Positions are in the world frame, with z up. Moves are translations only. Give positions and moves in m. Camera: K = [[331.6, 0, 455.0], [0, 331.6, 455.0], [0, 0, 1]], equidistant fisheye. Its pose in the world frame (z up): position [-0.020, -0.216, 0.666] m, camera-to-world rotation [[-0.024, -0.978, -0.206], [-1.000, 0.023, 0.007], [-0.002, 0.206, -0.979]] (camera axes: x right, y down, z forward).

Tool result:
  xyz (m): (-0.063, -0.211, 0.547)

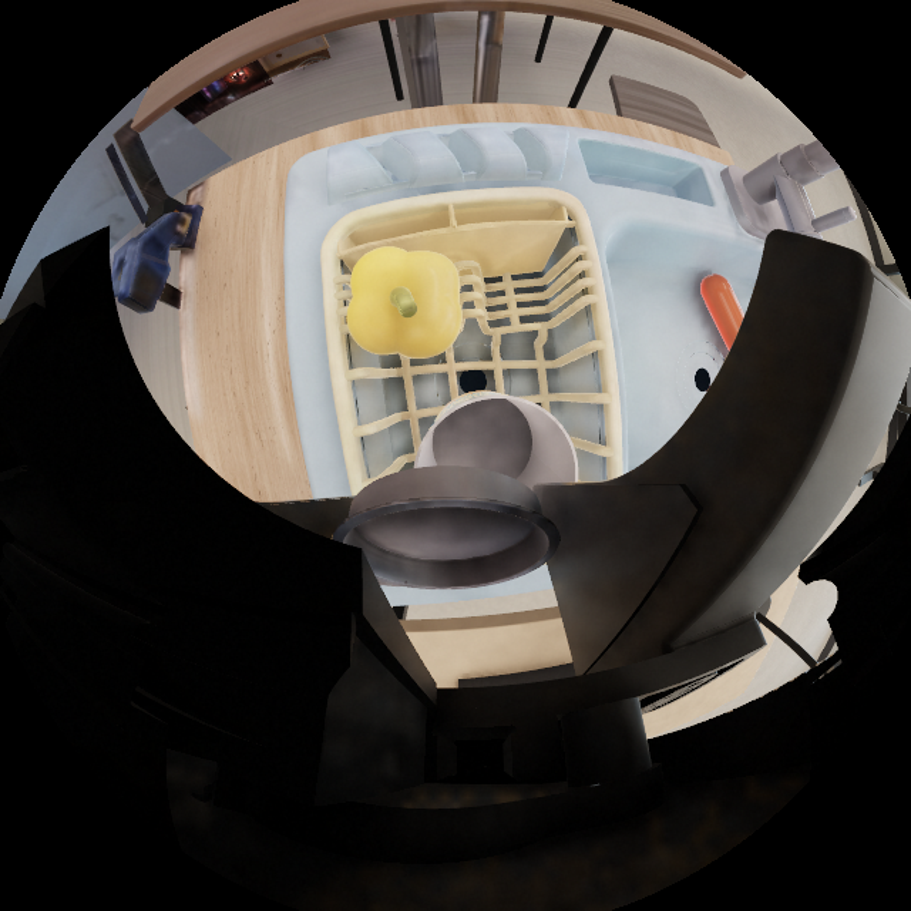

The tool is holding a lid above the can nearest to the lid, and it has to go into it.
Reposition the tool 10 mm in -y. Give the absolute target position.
(-0.063, -0.221, 0.547)

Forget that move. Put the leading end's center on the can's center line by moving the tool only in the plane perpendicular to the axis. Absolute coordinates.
(-0.056, -0.230, 0.547)
